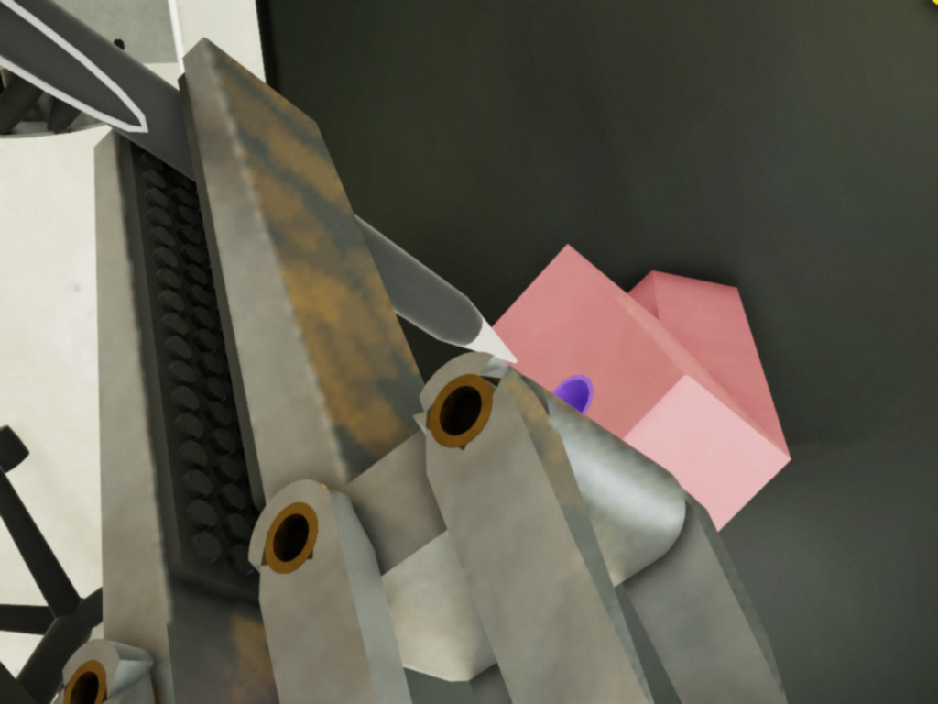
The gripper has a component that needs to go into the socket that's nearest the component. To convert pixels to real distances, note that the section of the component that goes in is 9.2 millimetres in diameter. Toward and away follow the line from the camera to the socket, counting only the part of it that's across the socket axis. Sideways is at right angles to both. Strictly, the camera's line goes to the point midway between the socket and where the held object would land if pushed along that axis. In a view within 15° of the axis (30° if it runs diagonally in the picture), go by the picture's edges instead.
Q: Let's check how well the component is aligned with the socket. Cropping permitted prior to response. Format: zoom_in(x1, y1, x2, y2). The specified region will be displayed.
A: zoom_in(330, 190, 650, 510)
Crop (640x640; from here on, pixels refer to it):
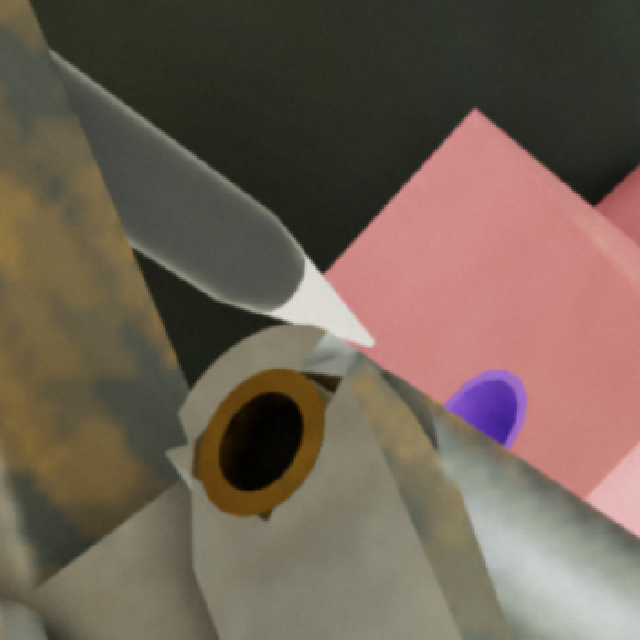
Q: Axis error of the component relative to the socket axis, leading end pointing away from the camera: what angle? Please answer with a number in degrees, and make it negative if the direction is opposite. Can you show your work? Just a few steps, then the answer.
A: If it were straight, the component would be seen about 56° from end-on
It's seen about 44° from end-on
Its rear end leans 56 - 44 = 12° nearer to the camera, so its leading end points further from the camera
=> +12
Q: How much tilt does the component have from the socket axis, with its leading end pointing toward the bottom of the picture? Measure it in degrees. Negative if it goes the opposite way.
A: -1
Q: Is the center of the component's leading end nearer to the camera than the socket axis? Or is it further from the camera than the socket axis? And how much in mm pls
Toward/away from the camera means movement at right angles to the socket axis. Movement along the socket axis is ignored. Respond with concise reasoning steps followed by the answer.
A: Leading end at [371, 343], socket at [476, 425]
Gap along the axis ≈ 17.4 mm
Pushed straight in, it lands at [491, 430]
Its miss has a component of 14.6 px nearer to the camera
Scale that way ≈ 6.29 px/mm
Offset = 14.6 / 6.29 = 2.3 mm
=> Nearer, 2.3 mm
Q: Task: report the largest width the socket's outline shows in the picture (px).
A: 105 px
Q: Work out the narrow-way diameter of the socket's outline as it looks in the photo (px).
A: 64 px
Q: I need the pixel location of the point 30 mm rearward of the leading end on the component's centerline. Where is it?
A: [164, 202]
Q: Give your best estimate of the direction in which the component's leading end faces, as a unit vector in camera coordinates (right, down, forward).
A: [0.61, 0.40, 0.69]
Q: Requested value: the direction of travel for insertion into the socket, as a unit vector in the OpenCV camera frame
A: [0.69, 0.49, 0.53]
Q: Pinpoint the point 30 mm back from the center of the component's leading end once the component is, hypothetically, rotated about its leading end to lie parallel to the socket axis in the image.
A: [138, 173]
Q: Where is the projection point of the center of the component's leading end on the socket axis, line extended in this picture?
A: [357, 338]
